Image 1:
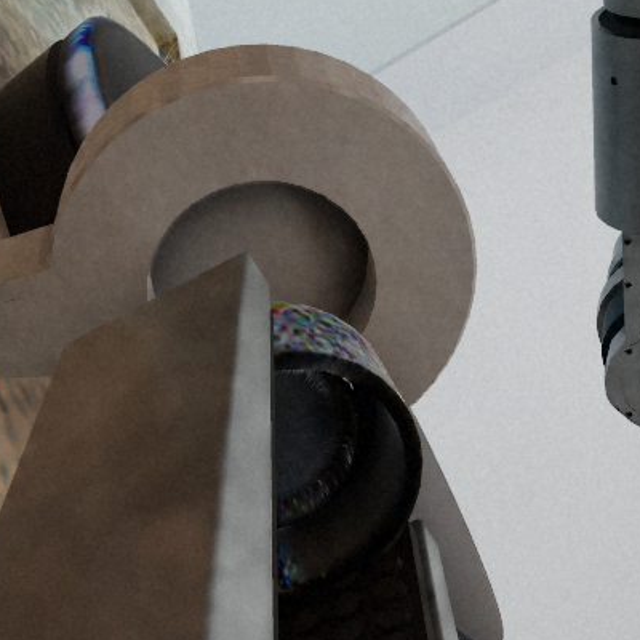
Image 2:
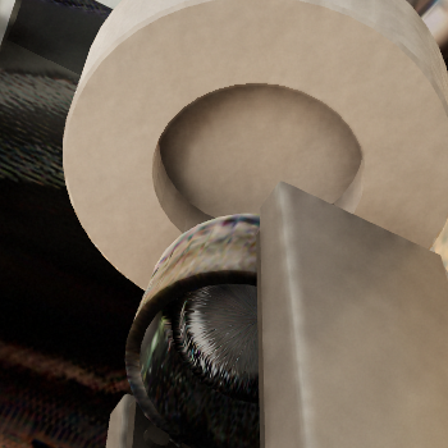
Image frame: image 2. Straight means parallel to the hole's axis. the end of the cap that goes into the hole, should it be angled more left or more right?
left
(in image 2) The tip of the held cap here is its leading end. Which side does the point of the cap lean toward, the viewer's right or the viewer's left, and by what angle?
The viewer's right, 7°
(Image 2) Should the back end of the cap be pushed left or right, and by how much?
Right, 7°
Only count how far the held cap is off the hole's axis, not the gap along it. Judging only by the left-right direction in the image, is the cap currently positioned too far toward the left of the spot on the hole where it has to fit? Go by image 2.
No
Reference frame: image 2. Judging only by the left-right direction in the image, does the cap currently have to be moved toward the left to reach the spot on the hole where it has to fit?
Yes
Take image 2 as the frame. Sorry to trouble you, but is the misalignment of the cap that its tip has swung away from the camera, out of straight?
Yes
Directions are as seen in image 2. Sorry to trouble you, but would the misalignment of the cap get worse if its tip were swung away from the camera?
Yes
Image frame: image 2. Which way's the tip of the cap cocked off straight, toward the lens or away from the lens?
Away
